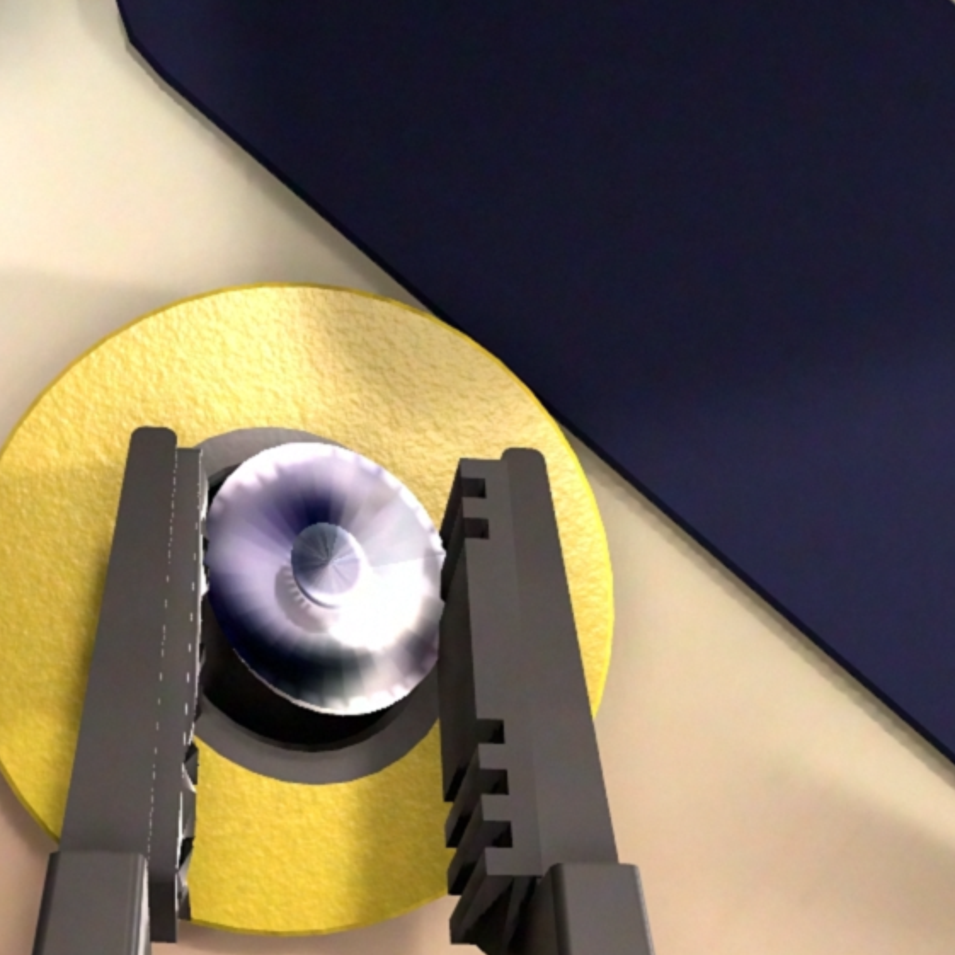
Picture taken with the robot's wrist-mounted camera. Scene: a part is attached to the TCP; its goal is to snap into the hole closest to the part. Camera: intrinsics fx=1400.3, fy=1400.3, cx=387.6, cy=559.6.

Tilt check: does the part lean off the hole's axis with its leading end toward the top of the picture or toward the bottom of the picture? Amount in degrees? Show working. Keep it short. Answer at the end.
Leading end at (327, 589)
10 mm back along its center line: (334, 582)
If it were straight, that would be at (333, 585)
The difference has a component of 2.6 px toward the top of the picture
At about 11.45 px/mm, that's 2.6 / 11.45 = 0.2 mm
Its back end leans asin(0.2 / 10) = 1° that way, so its leading end points toward the bottom of the picture
Final answer: 1° down

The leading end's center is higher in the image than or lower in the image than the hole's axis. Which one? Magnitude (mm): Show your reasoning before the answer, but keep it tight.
Leading end at (327, 589), hole at (293, 604)
Gap along the axis ≈ 7.1 mm
Pushed straight in, it lands at (322, 591)
Its miss has a component of 13.6 px toward the top of the picture
Scale that way ≈ 10.07 px/mm
Offset = 13.6 / 10.07 = 1.4 mm
Final answer: 1.4 mm higher
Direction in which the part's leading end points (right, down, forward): [-0.10, 0.08, 0.99]
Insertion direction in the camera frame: [-0.10, 0.05, 0.99]
